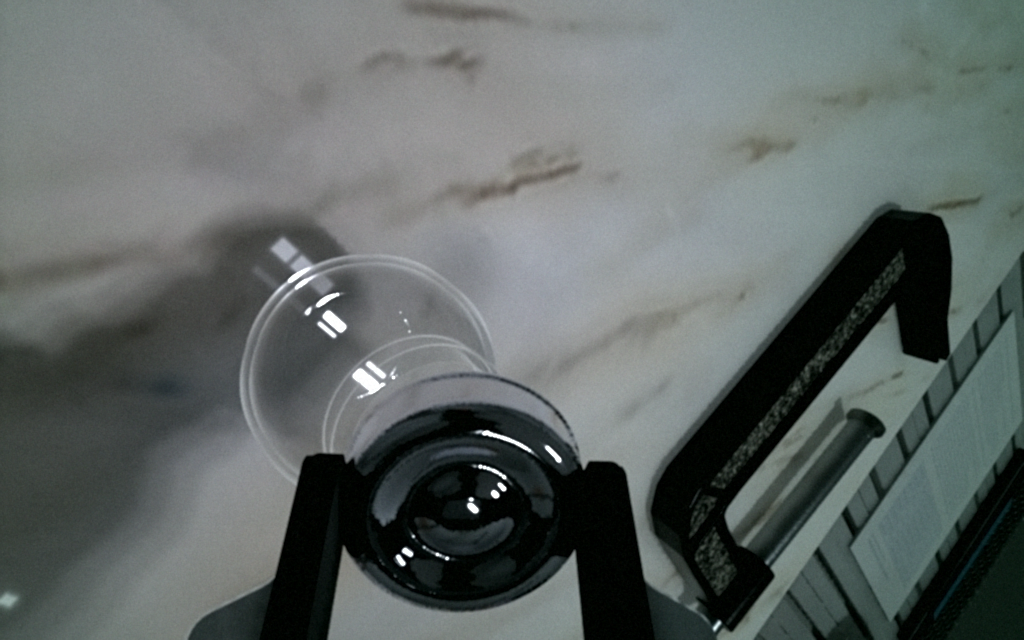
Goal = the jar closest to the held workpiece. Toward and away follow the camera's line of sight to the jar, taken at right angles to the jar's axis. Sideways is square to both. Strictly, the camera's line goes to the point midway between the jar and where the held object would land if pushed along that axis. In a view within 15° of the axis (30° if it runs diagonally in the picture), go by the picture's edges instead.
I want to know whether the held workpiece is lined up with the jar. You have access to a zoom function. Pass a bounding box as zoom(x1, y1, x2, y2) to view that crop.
zoom(300, 210, 730, 640)
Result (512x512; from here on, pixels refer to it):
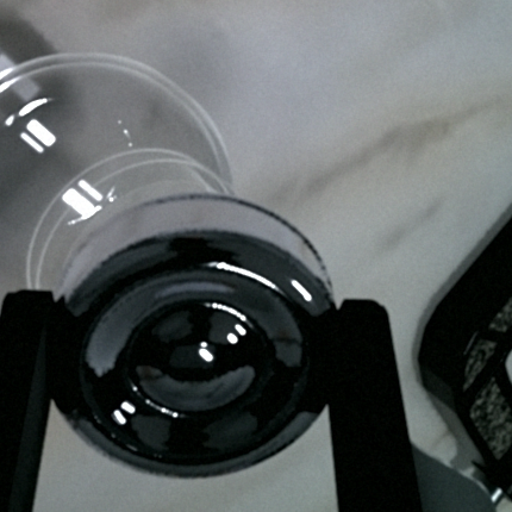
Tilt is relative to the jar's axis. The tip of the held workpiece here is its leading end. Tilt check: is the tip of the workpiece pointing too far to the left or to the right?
right
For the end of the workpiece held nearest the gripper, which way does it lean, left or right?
left
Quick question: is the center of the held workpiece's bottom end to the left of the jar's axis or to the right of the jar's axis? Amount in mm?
0.2 mm left
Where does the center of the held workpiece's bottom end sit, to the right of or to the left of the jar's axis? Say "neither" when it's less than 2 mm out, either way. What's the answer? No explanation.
neither
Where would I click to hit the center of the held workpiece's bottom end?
[195, 317]
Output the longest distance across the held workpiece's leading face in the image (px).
281
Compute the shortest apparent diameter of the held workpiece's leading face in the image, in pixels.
238
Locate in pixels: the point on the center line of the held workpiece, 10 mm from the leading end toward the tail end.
[196, 351]
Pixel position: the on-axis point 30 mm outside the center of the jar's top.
[233, 358]
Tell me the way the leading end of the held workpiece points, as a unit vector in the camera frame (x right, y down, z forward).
[-0.10, -0.33, 0.94]
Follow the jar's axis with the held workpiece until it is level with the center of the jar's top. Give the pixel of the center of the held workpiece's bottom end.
[161, 279]
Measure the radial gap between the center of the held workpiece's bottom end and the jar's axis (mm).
0.2
